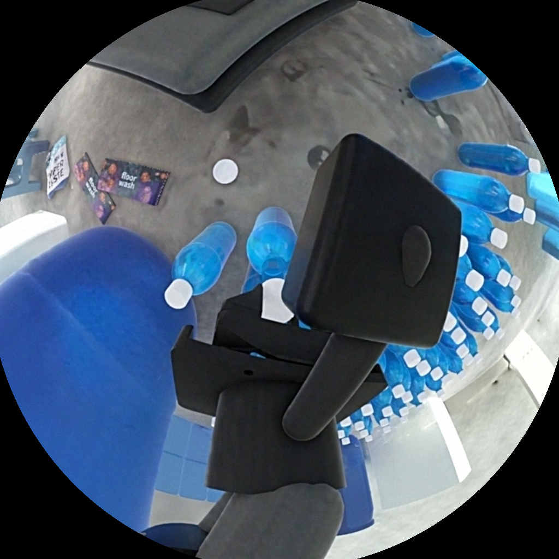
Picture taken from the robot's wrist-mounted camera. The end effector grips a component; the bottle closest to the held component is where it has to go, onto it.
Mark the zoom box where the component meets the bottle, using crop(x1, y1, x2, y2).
crop(230, 230, 330, 330)
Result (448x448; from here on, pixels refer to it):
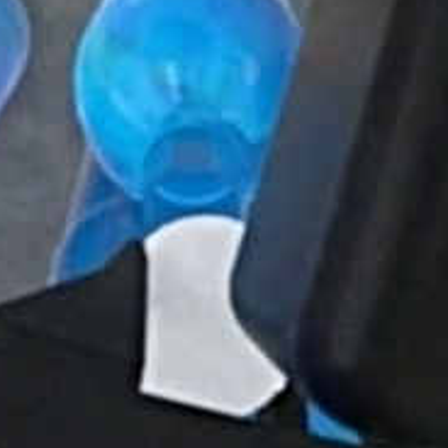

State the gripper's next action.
Shift the component 3 mm to the left and 6 mm further from the camera. Then push it straight on.
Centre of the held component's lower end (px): (207, 284)
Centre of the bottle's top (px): (192, 210)
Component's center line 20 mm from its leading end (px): (206, 347)
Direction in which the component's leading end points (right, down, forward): [-0.01, -0.50, 0.87]
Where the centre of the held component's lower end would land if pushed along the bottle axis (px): (205, 189)
